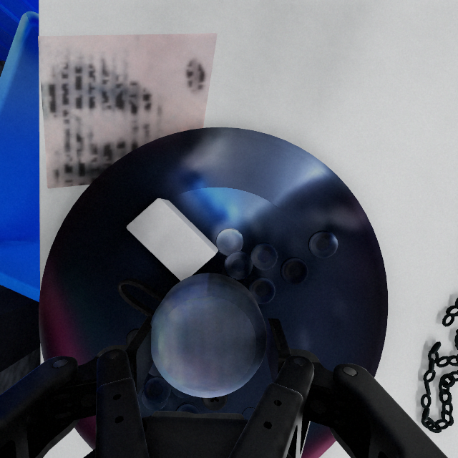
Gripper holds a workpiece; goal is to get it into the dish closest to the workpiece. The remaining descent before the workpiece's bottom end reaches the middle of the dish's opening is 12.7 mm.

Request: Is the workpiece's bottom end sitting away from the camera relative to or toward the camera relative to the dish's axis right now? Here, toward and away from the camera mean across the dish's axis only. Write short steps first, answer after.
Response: Leading end at [209, 324], dish at [208, 319]
Gap along the axis ≈ 12.7 mm
Pushed straight in, it lands at [211, 316]
Its miss has a component of 4.0 px toward the camera
Scale that way ≈ 1.45 px/mm
Offset = 4.0 / 1.45 = 2.8 mm
Answer: toward
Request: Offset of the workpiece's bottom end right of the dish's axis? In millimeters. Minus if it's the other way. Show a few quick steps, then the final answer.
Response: Leading end at [209, 324], dish at [208, 319]
Gap along the axis ≈ 12.7 mm
Pushed straight in, it lands at [211, 316]
Its miss has a component of 2.3 px right
Scale that way ≈ 1.48 px/mm
Offset = 2.3 / 1.48 = 1.6 mm
Answer: 1.6
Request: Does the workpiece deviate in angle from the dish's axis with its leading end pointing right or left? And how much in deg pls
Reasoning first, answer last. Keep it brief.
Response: Leading end at [209, 324]
20 mm back along its center line: [206, 340]
If it were straight, that would be at [204, 339]
The difference has a component of 2.1 px right
At about 1.83 px/mm, that's 2.1 / 1.83 = 1.1 mm
Its back end leans asin(1.1 / 20) = 3° that way, so its leading end points left
Answer: 3° left
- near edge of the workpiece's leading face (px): [225, 275]
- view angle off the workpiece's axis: 25°
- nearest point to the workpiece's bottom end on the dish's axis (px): [205, 327]
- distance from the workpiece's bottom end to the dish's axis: 3.2 mm
